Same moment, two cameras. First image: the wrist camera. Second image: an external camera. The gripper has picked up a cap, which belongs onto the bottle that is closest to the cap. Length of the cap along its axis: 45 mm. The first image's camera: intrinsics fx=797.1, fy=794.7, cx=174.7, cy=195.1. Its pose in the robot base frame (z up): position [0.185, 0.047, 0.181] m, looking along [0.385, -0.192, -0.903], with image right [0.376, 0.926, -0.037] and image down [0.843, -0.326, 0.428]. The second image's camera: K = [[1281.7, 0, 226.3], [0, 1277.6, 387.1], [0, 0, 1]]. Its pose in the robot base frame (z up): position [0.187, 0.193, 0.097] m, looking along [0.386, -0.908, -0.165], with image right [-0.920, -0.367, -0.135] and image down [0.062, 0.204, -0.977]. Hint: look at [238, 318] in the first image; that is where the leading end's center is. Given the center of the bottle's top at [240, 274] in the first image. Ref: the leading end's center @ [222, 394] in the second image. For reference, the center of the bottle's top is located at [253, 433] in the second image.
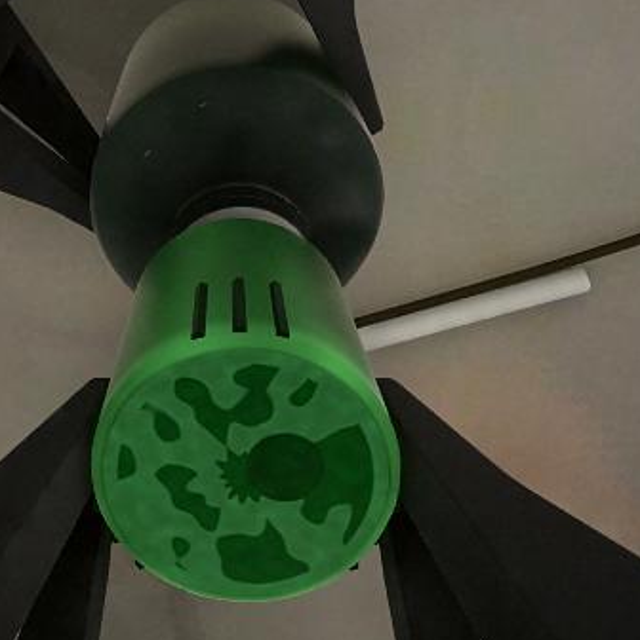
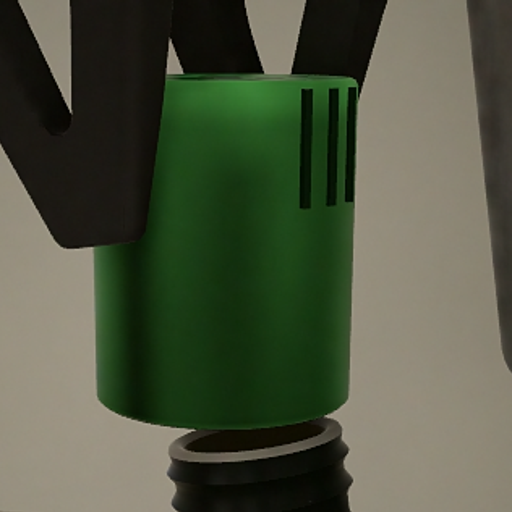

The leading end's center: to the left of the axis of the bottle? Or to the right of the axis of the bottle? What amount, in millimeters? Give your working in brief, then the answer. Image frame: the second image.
Leading end at [222, 394], bottle at [253, 433]
Gap along the axis ≈ 5.4 mm
Pushed straight on, it lands at [227, 430]
Its miss has a component of 25.5 px to the left
Scale that way ≈ 6.91 px/mm
Offset = 25.5 / 6.91 = 3.7 mm
=> 3.7 mm left

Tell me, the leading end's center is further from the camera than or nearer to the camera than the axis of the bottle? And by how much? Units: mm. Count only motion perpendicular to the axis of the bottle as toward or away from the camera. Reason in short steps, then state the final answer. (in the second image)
The second image: leading end at [222, 394], bottle at [253, 433]
The first image: leading end at [238, 318], bottle at [240, 274]
Let g be the gap along the axis, d the offset away from the second image's camera, and s the offset to the right in the second image
s ≈ -3.7 mm
In the second image it looks 6.2 mm out along the axis: 0.98 g + 0.2 d = 6.2
In the first image it looks -0.9 mm across the axis (right is positive): -0.77 d - 0.63 s = -0.9
Solving: g = 5.5 mm, d = 4.2 mm
=> 4.2 mm further

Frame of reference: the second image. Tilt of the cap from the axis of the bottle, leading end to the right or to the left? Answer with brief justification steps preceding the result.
Leading end at [222, 394]
30 mm back along its center line: [223, 187]
If it were straight, that would be at [194, 188]
The difference has a component of 29.0 px to the right
At about 7.11 px/mm, that's 29.0 / 7.11 = 4.1 mm
Its tail end leans asin(4.1 / 30) = 8° that way, so its leading end points to the left
=> Left

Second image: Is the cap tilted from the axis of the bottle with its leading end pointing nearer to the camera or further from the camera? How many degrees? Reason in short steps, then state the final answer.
If it were straight, the cap would be seen about 80° from end-on
It's seen about 74° from end-on
Its tail end leans 80 - 74 = 6° nearer to the camera, so its leading end points further from the camera
=> 6° further

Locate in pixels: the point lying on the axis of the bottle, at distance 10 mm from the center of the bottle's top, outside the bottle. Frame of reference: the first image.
[242, 305]

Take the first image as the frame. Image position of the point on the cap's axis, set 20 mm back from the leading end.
[240, 374]

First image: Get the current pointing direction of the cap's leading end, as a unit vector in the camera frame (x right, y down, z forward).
[0.06, -0.27, 0.96]

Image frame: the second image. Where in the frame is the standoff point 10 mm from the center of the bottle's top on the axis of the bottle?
[244, 364]

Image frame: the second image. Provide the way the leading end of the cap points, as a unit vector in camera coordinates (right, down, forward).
[0.00, 0.96, 0.26]

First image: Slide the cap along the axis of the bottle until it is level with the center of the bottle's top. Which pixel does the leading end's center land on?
[237, 301]
